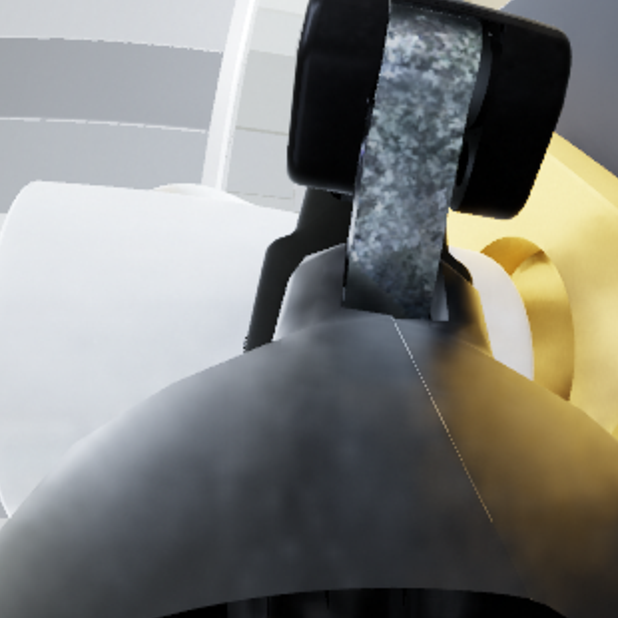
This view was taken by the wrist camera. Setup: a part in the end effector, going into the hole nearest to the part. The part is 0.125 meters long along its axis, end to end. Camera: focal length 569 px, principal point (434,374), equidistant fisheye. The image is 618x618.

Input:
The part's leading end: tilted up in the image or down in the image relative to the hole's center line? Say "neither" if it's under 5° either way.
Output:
neither
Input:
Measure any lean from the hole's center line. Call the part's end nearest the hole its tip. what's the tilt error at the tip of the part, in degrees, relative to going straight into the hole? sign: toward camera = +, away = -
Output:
-2.6°
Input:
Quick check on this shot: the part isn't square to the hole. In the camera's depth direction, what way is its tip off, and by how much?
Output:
Away from the camera, 2.6°
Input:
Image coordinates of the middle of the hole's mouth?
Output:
(496,356)
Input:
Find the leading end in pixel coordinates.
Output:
(466,366)
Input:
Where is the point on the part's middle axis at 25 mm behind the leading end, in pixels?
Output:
(391,364)
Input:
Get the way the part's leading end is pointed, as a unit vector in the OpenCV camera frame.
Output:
[0.88, 0.02, 0.47]
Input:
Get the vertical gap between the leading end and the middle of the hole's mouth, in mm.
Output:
8.7
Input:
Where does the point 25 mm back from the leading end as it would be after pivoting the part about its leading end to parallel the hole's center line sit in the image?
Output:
(389,362)
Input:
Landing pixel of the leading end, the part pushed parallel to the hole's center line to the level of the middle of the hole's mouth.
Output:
(490,367)
